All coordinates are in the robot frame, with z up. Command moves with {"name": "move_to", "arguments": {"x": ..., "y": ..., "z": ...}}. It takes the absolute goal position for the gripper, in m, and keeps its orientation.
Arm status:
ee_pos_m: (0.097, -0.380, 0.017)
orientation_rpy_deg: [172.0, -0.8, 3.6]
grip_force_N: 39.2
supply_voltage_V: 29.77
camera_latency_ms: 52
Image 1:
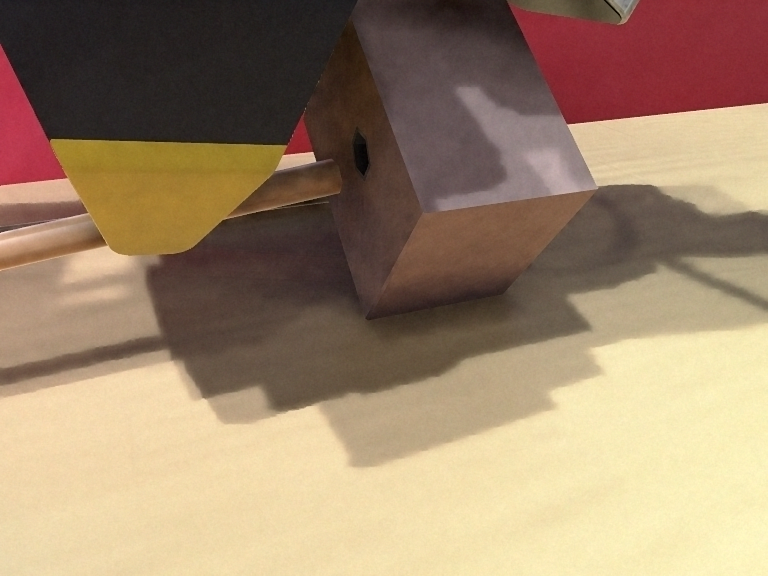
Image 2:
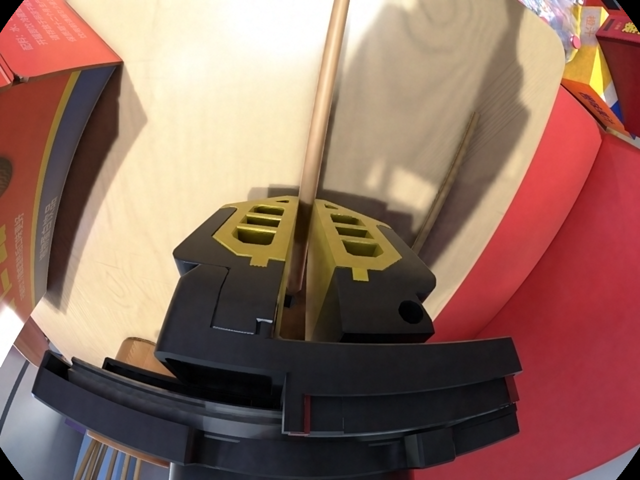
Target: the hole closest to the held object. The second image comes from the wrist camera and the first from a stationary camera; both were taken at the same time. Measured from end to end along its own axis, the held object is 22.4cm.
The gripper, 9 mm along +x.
{"name": "move_to", "arguments": {"x": 0.106, "y": -0.380, "z": 0.017}}
